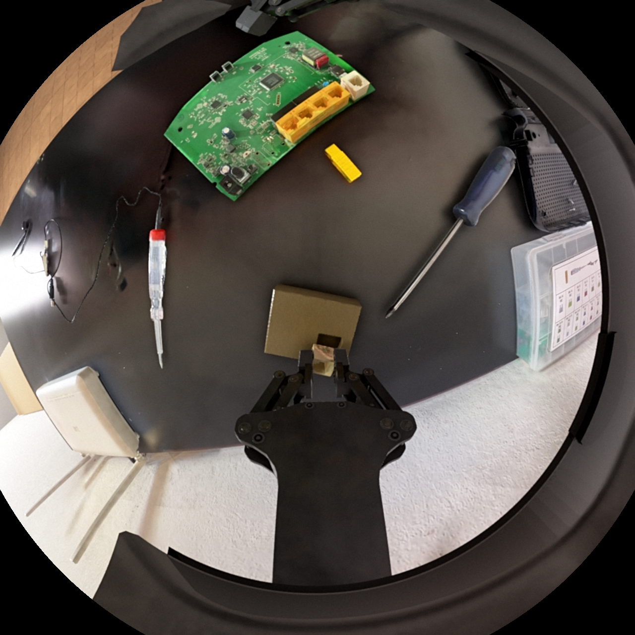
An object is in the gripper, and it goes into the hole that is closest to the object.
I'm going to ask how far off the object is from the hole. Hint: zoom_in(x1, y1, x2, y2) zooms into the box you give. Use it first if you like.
zoom_in(270, 300, 370, 400)
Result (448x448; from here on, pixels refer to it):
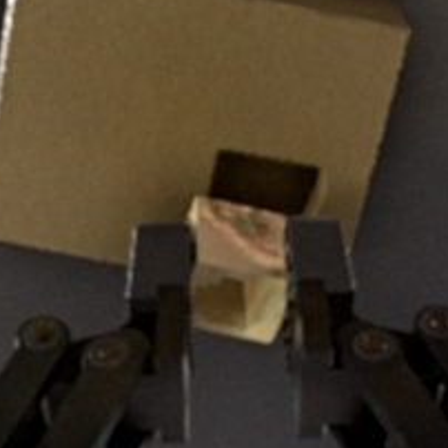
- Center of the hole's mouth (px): (264, 200)
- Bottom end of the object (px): (232, 237)
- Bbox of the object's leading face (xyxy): [173, 195, 293, 277]
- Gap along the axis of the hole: 4.1 mm
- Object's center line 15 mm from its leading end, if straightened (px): (234, 282)
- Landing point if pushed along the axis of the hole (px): (232, 226)

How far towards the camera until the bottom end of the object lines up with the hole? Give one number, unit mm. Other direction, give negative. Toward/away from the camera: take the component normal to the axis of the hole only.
4.4

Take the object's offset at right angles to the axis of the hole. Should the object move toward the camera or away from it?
toward

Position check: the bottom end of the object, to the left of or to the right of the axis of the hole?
Left

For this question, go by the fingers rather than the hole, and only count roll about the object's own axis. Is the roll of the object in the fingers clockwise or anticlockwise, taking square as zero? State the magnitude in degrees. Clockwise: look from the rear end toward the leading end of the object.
Clockwise, 19°

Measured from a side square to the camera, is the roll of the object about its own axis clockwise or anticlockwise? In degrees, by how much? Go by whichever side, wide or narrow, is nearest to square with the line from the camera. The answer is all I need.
Clockwise, 20°

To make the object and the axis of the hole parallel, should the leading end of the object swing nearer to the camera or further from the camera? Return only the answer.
Further

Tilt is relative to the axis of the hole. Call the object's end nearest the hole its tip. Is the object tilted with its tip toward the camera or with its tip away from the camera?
It's tilted 13° with its tip toward the camera.

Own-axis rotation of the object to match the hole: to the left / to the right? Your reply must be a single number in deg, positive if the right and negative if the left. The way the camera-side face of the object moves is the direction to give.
-5

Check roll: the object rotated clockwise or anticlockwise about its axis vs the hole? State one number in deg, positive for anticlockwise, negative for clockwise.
-5
